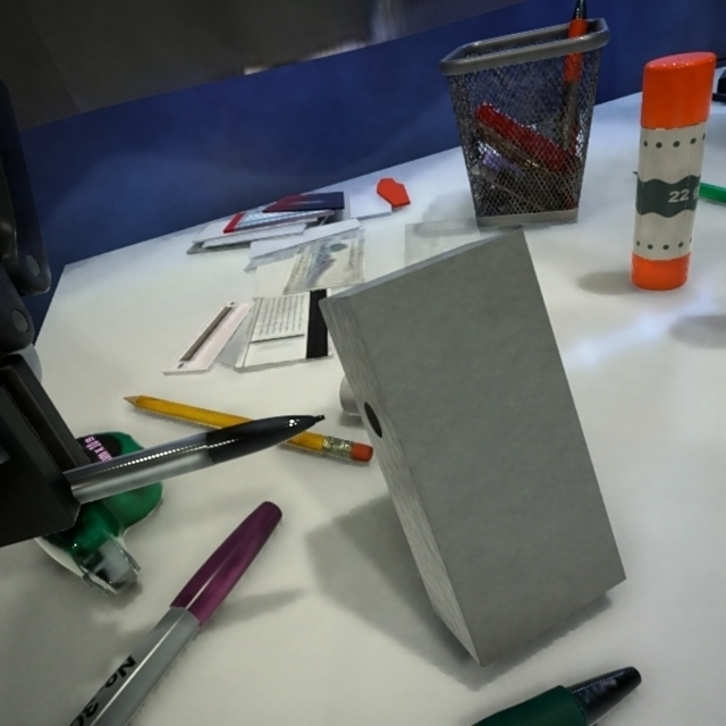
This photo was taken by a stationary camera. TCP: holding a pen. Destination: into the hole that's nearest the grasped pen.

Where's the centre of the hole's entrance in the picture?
(373, 419)
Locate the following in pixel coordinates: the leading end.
(324, 416)
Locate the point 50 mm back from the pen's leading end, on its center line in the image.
(125, 472)
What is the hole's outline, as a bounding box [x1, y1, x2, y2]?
[364, 401, 382, 437]
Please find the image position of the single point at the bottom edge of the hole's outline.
(381, 438)
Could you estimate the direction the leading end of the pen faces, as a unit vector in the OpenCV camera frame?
[0.96, -0.26, 0.04]
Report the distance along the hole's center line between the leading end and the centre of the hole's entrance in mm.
10.5 mm
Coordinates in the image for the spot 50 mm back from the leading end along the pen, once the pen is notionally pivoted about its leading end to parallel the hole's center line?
(121, 507)
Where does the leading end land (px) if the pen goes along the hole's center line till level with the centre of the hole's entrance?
(362, 400)
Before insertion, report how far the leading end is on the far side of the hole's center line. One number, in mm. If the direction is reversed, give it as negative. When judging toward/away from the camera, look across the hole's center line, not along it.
1.3
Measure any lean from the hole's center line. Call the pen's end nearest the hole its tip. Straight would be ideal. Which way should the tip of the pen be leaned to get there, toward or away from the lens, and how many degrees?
Away from the lens, 12°
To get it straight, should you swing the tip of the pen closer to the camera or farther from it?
farther
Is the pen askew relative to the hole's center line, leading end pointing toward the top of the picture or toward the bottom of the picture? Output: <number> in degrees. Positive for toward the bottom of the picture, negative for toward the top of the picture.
9
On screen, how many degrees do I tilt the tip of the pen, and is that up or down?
9°, up
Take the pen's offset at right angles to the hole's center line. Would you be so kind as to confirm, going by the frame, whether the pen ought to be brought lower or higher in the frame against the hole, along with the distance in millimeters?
Lower, 5.6 mm
